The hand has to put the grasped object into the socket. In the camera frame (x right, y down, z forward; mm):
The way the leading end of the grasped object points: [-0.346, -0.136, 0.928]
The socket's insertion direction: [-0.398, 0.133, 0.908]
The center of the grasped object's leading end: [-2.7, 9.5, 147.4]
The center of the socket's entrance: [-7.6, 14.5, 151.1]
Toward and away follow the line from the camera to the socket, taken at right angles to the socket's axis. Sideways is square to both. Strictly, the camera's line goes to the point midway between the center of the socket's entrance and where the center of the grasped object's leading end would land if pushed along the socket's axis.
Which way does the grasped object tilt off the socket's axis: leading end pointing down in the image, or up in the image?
up

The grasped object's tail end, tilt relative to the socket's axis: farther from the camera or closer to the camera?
closer

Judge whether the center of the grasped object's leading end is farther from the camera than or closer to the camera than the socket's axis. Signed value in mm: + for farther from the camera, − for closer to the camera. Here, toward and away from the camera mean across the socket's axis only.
3.5

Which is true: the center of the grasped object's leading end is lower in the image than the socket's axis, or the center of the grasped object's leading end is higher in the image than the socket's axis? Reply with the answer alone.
higher
